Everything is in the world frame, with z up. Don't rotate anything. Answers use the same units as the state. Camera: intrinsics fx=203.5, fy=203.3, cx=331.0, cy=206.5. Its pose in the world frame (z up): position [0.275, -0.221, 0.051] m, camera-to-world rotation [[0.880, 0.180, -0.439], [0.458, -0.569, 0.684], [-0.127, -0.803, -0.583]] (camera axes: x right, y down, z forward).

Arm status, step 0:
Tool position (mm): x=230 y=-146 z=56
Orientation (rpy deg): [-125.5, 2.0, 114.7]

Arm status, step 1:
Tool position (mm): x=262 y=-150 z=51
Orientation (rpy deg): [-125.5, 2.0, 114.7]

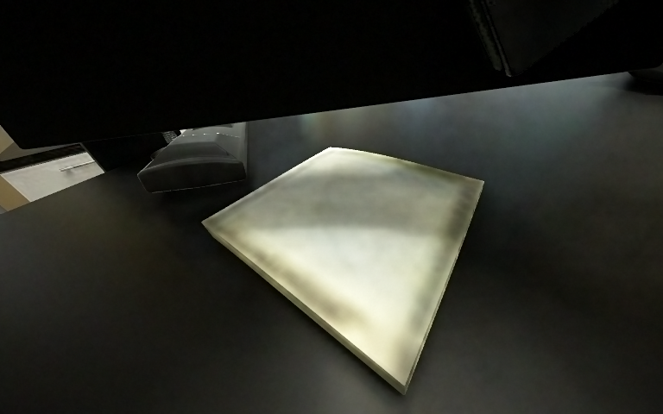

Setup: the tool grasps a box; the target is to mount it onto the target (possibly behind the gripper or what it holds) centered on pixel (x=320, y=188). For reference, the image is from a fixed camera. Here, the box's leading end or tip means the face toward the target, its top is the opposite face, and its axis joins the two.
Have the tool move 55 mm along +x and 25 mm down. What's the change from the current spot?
x=55 y=0 z=-25
